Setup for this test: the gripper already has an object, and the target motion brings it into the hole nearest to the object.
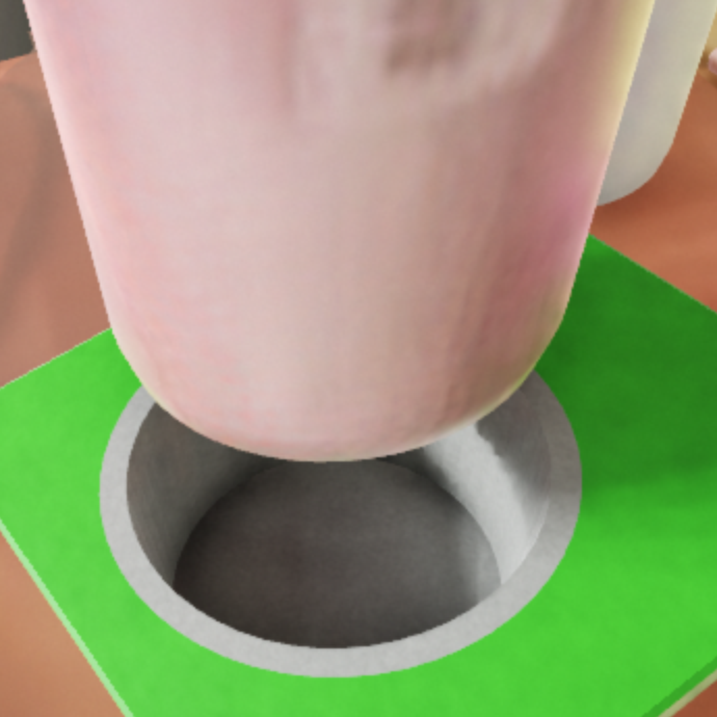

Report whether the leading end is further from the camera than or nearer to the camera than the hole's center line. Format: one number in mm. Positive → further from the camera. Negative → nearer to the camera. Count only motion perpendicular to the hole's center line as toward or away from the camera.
13.4
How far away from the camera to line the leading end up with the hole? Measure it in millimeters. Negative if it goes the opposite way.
-13.4
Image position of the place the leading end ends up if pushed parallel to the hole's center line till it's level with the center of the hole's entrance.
(332, 387)
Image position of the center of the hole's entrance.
(332, 460)
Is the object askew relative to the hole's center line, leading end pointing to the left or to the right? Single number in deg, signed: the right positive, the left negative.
0
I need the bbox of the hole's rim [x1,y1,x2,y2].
[126, 314, 551, 648]
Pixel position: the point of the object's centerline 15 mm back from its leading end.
(332, 191)
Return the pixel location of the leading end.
(331, 310)
